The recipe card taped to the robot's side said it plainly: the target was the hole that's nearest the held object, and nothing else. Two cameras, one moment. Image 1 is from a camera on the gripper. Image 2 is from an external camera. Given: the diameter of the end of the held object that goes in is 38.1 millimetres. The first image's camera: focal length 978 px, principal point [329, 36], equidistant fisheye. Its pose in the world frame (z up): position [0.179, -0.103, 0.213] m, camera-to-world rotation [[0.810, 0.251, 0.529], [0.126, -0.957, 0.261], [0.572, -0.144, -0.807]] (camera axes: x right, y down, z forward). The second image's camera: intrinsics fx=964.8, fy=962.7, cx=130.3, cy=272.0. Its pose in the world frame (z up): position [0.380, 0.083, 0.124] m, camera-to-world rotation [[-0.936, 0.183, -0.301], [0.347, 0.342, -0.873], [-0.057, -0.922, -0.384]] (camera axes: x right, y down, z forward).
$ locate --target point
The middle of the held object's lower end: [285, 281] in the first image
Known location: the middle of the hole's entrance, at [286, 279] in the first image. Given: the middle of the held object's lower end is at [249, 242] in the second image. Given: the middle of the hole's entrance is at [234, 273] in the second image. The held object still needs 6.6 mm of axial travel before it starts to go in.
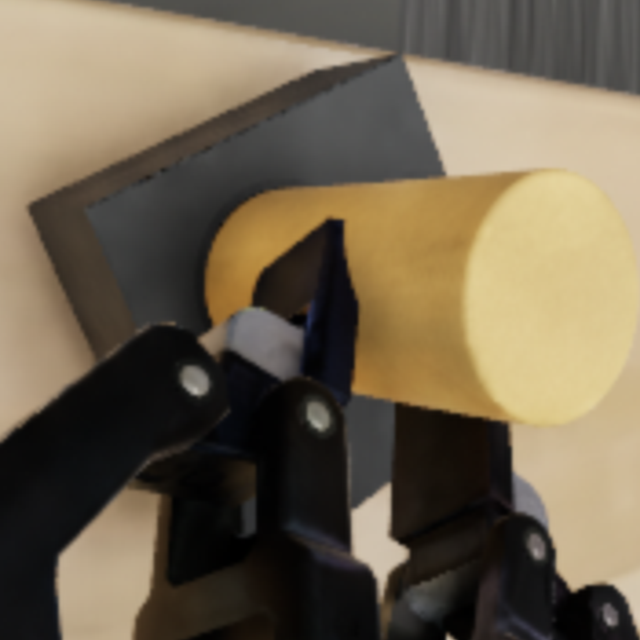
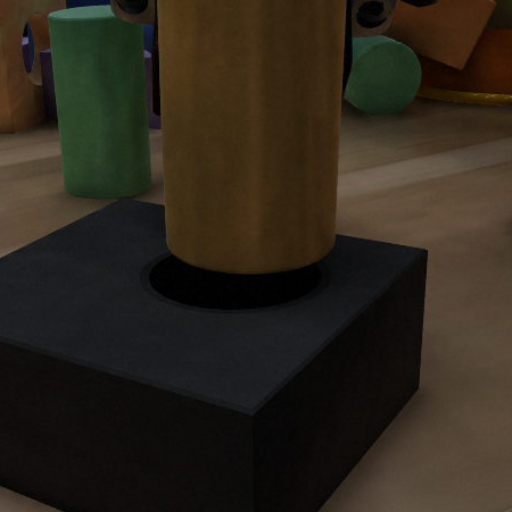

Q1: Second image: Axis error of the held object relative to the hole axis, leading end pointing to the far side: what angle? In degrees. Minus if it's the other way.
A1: 1
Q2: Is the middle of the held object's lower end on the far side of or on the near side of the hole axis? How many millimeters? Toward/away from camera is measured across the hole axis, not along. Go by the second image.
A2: 2.4 mm to the far side
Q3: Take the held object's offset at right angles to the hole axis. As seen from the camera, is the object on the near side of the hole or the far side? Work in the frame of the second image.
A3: far
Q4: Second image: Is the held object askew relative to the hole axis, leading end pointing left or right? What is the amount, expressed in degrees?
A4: 0°
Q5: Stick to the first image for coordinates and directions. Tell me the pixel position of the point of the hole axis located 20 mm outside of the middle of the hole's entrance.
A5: [341, 285]
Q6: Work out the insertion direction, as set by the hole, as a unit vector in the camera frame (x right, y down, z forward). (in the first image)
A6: [-0.57, 0.14, 0.81]
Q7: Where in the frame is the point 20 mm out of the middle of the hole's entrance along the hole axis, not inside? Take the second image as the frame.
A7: [233, 190]
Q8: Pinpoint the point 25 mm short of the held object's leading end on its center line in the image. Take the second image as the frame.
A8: [249, 135]
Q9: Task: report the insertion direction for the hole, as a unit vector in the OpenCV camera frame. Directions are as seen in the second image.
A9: [0.06, 0.92, 0.38]
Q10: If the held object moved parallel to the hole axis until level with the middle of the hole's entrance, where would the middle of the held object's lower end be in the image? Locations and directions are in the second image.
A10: [250, 269]
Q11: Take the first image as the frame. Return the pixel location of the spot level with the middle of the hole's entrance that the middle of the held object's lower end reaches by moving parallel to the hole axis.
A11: [268, 279]
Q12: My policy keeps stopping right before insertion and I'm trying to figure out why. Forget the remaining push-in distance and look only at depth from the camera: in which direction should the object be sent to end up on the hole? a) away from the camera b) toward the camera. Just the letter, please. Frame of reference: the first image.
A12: a
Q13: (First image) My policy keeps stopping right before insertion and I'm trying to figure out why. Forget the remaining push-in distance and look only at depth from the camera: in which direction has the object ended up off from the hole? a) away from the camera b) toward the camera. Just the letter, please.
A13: b
